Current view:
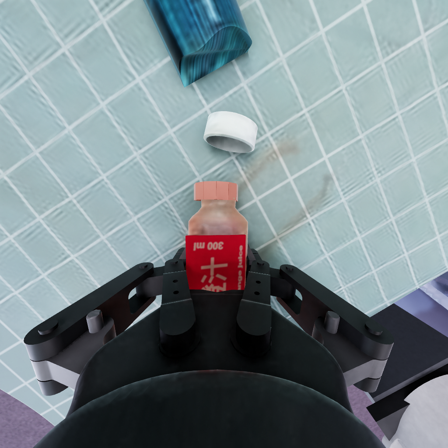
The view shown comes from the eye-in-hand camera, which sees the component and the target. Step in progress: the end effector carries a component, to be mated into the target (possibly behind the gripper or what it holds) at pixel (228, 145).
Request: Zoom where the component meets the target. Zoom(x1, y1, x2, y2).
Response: zoom(130, 130, 350, 350)
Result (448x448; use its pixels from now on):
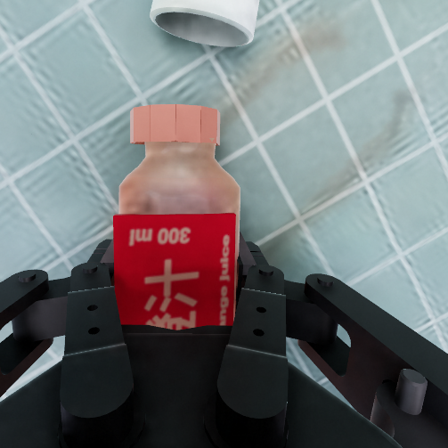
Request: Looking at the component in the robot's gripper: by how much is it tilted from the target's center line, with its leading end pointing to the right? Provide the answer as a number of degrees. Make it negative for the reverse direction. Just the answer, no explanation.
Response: -10
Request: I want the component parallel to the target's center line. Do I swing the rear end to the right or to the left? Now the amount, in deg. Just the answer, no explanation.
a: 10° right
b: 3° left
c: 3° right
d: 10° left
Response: d
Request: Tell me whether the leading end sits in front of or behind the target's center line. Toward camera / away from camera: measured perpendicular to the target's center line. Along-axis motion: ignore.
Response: in front
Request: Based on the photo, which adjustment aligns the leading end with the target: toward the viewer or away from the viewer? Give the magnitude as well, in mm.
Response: away, 5.1 mm
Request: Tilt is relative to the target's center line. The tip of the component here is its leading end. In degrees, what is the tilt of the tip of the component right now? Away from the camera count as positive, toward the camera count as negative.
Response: +6°
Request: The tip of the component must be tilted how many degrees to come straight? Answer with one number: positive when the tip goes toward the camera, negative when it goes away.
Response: +6°
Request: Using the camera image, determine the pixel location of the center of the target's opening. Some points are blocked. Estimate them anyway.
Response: (201, 31)
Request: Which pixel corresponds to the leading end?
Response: (175, 111)
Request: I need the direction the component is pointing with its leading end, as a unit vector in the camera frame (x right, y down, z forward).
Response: [0.02, -1.00, -0.09]
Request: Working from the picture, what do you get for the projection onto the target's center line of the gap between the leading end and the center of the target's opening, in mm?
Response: 33.4 mm
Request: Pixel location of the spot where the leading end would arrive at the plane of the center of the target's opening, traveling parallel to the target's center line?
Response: (192, 24)
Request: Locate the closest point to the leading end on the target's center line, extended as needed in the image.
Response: (185, 114)
